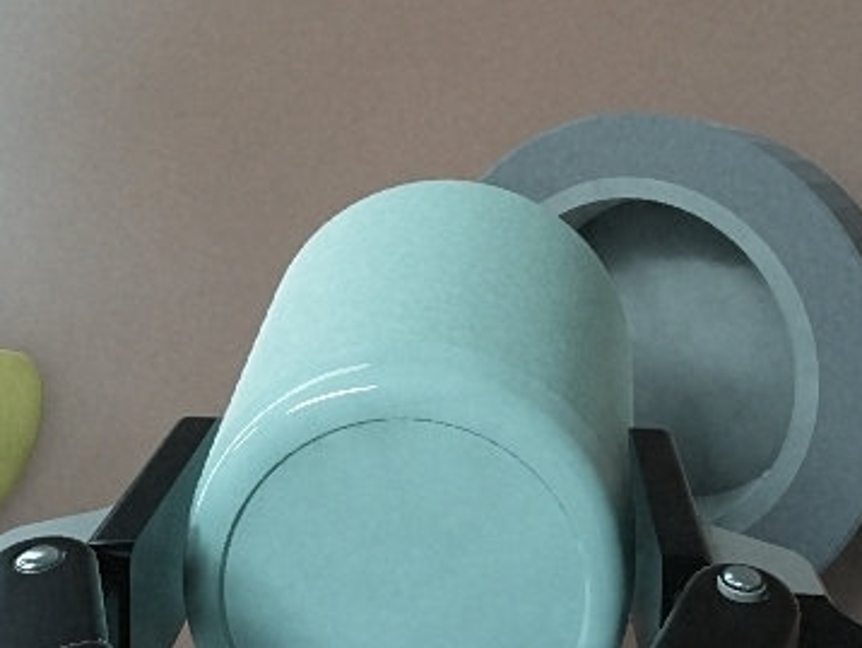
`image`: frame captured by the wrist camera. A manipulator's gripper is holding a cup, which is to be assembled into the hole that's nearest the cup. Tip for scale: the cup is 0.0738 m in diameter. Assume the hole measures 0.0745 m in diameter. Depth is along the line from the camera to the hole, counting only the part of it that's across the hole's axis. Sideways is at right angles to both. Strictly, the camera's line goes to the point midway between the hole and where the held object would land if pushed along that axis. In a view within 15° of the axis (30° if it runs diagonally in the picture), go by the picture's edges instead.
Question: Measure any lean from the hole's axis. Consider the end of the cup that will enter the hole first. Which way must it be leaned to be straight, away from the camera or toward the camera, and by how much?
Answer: Toward the camera, 20°
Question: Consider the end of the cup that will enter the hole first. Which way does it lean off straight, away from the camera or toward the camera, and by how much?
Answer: Away from the camera, 20°
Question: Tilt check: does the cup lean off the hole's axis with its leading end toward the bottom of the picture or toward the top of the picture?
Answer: up
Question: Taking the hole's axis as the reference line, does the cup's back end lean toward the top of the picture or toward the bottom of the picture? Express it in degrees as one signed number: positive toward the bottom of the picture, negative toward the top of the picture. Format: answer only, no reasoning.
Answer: 20
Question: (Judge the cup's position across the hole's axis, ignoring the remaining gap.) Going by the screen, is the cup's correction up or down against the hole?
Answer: The correction is down on the screen.
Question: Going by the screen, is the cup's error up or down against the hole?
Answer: The error is up on the screen.
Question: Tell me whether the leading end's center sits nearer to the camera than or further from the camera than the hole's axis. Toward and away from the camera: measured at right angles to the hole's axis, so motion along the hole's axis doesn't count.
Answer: further
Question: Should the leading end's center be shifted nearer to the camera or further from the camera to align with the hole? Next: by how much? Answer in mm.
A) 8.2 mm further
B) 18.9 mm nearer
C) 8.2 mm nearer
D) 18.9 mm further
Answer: B
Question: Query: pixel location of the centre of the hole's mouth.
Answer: (629, 361)
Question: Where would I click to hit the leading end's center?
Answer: (447, 360)
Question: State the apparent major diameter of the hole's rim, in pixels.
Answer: 342
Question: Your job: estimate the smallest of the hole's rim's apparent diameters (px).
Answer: 302
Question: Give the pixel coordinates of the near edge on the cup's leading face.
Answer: (609, 274)
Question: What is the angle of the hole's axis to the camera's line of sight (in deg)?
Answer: 22
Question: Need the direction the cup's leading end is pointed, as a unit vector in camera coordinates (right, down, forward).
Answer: [0.02, -0.09, 1.00]
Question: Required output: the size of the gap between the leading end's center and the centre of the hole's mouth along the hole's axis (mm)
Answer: 44.0
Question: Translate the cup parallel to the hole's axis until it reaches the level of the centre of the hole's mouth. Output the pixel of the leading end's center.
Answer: (538, 331)
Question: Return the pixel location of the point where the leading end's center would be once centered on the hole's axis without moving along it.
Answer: (551, 398)
